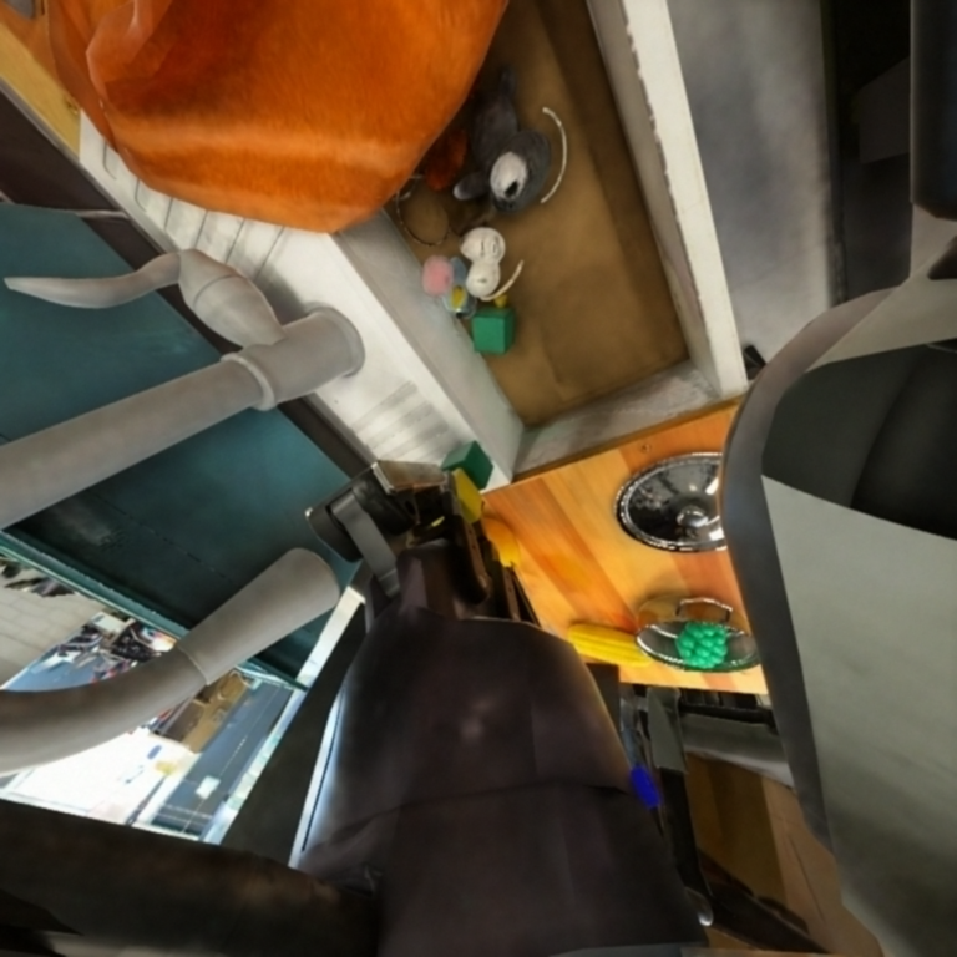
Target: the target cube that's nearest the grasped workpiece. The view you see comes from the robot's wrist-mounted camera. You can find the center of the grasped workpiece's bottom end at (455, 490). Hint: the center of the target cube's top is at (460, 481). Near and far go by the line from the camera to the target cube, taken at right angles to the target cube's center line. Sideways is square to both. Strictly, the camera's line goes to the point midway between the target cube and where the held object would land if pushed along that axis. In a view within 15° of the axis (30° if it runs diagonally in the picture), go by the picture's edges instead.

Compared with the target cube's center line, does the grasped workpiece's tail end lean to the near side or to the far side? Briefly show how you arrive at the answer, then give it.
If it were straight, the grasped workpiece would be seen about 48° from end-on
It's seen about 35° from end-on
Its tail end leans 48 - 35 = 13° to the near side, so its leading end points to the far side
=> Near side

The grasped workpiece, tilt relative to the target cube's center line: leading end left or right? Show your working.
Leading end at (455, 490)
10 mm back along its center line: (453, 498)
If it were straight, that would be at (450, 499)
The difference has a component of 1.7 px right
At about 1.42 px/mm, that's 1.7 / 1.42 = 1.2 mm
Its tail end leans asin(1.2 / 10) = 7° that way, so its leading end points left
=> Left

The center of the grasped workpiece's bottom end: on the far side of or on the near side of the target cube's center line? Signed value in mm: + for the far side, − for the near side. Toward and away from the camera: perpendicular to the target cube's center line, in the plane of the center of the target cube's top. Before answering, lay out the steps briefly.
Leading end at (455, 490), target cube at (460, 481)
Gap along the axis ≈ 10.8 mm
Pushed straight on, it lands at (460, 481)
Its miss has a component of 0.1 px to the near side
Scale that way ≈ 0.92 px/mm
Offset = 0.1 / 0.92 = 0.1 mm
=> -0.1
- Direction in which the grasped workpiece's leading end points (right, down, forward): [0.08, -0.52, 0.85]
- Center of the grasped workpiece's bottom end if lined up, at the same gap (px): (455, 490)
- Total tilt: 15 deg
